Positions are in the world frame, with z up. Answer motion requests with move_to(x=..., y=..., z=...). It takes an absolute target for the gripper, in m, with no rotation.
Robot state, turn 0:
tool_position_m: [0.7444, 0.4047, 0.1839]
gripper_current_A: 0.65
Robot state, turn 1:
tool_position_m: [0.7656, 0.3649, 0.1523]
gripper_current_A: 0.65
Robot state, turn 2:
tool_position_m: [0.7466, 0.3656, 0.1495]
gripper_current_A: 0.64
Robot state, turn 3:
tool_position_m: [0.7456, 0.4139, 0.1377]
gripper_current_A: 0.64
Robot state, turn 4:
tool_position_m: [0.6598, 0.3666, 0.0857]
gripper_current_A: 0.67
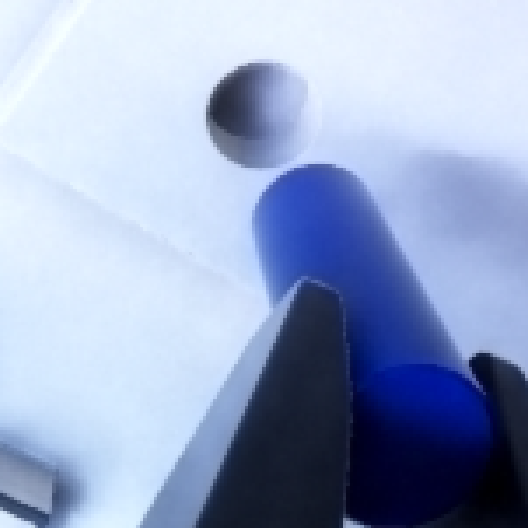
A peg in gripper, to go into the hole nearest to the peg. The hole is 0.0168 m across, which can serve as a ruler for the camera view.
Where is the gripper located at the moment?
[0.6598, 0.3666, 0.0857]

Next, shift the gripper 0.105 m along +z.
move_to(x=0.6598, y=0.3666, z=0.1907)
